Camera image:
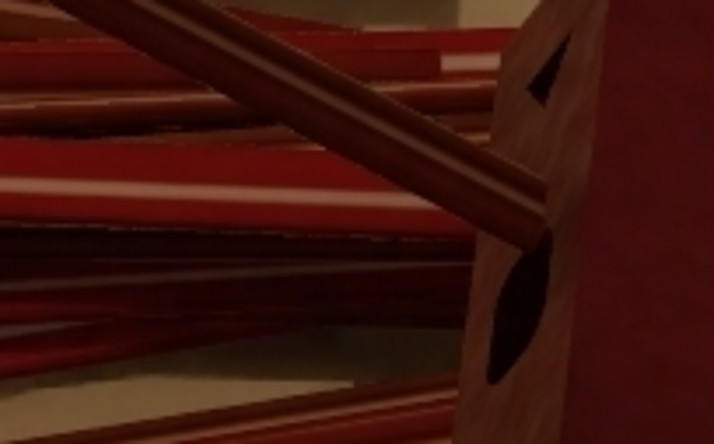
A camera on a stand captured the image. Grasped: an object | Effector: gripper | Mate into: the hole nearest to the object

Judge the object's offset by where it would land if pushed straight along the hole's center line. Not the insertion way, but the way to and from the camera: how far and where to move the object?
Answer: 2 mm farther from the camera
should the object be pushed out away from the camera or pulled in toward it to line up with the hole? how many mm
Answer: pushed out away from the camera, 2 mm
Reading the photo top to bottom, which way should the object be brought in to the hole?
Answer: Toward the bottom
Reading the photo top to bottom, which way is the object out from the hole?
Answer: Toward the top
